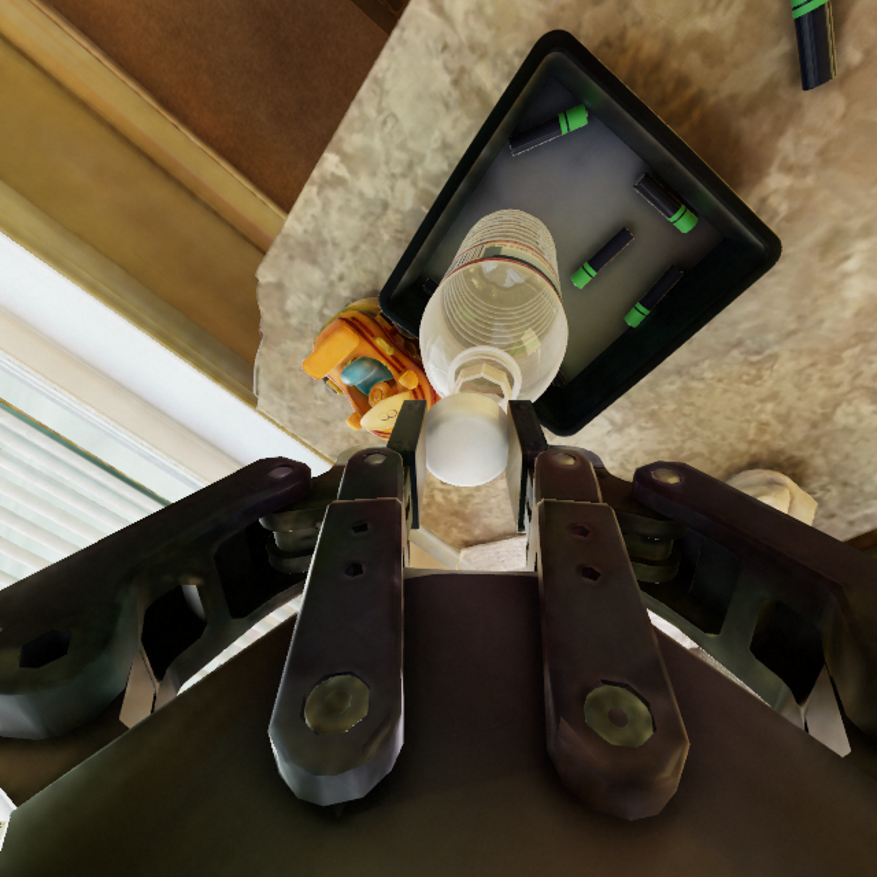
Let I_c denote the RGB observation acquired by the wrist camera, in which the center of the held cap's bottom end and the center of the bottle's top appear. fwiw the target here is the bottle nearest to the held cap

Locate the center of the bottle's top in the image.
(480, 400)
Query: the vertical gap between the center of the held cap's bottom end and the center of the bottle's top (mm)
27.5 mm
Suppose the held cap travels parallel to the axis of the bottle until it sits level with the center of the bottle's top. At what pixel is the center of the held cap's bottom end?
(475, 387)
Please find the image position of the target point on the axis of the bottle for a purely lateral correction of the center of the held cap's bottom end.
(471, 446)
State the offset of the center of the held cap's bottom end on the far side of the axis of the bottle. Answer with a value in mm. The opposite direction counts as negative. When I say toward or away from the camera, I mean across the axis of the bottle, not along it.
-4.7
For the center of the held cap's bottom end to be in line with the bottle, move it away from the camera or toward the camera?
away
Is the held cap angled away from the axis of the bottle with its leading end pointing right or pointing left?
left
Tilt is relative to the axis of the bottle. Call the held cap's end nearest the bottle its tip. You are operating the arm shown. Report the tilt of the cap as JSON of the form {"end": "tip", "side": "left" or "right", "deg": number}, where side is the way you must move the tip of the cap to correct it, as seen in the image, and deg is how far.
{"end": "tip", "side": "right", "deg": 7}
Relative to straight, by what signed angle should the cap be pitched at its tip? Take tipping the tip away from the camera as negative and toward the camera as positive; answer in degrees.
+5°
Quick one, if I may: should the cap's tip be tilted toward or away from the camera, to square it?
Toward
